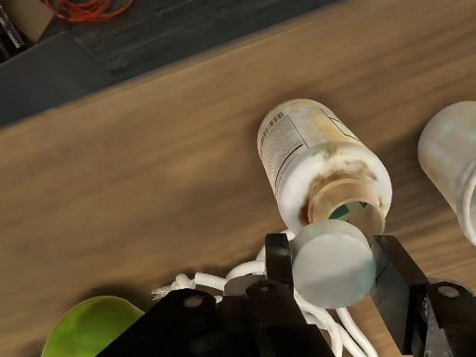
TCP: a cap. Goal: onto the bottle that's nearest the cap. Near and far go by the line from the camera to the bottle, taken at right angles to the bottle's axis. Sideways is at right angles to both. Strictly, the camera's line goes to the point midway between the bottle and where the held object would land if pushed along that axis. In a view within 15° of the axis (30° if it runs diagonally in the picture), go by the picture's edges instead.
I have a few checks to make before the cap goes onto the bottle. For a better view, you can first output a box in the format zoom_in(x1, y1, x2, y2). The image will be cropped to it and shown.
zoom_in(210, 137, 430, 357)
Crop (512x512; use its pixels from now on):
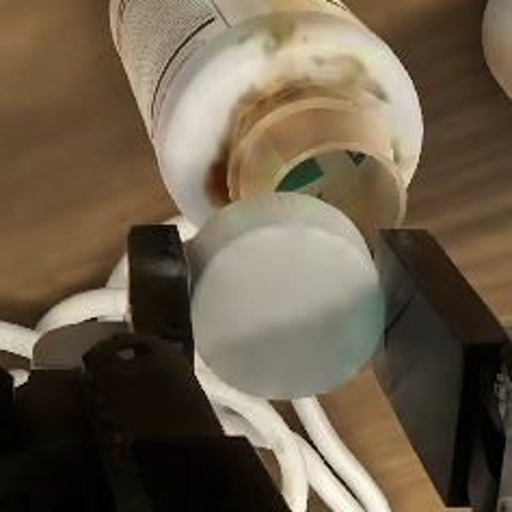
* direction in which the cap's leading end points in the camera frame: [0.03, -0.30, 0.95]
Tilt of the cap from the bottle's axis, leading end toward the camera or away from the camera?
away
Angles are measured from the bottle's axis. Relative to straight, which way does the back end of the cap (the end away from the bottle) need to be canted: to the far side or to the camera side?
Far side
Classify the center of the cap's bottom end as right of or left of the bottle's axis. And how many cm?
left, 1.19 cm
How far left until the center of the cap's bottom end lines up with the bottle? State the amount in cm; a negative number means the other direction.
-1.19
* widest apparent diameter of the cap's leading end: 192 px
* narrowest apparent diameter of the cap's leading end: 171 px
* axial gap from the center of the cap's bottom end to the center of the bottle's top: 0.32 cm
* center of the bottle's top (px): (334, 210)
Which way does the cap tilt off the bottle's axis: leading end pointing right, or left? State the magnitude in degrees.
right, 3°
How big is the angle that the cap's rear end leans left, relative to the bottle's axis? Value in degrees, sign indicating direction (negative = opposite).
3
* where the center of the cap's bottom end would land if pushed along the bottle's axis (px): (269, 267)
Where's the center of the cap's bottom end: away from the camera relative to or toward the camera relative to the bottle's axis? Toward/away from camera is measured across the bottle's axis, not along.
away
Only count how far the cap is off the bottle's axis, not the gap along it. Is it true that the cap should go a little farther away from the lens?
No
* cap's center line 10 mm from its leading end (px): (286, 312)
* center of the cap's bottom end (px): (275, 278)
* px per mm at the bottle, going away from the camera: 5.9
